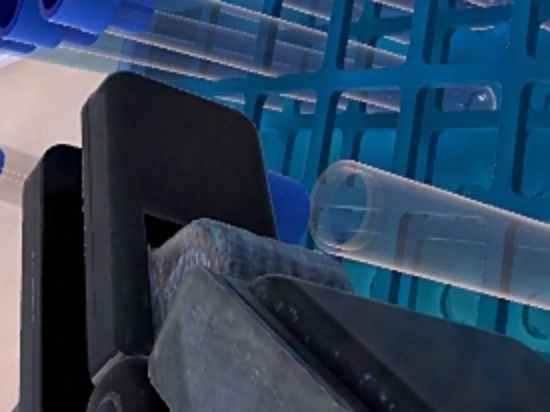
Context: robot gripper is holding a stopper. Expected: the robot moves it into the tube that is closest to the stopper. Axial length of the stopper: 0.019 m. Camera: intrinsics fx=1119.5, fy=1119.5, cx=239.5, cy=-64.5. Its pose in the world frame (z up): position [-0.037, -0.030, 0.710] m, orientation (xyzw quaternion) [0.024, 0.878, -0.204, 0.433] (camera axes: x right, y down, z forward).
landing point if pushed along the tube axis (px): (300, 223)
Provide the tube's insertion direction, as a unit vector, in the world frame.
[0.00, 0.00, -1.00]
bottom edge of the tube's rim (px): (329, 245)
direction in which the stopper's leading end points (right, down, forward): [0.84, 0.40, 0.37]
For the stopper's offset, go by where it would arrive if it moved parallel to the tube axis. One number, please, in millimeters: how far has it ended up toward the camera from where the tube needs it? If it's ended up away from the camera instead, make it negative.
-6.5 mm
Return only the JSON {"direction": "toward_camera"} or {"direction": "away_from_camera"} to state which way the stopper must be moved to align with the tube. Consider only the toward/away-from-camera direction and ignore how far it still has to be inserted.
{"direction": "toward_camera"}
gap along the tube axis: 1.7 mm
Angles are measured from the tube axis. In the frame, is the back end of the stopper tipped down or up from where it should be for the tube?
up
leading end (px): (291, 220)
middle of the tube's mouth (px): (339, 205)
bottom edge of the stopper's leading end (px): (278, 258)
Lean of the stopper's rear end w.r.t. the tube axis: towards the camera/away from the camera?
away
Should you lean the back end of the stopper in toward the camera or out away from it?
toward
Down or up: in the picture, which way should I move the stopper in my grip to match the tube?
up
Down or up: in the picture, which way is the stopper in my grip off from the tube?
down
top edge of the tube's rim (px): (348, 167)
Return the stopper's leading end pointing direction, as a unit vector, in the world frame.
[-0.16, 0.11, -0.98]
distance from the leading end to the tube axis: 7.3 mm
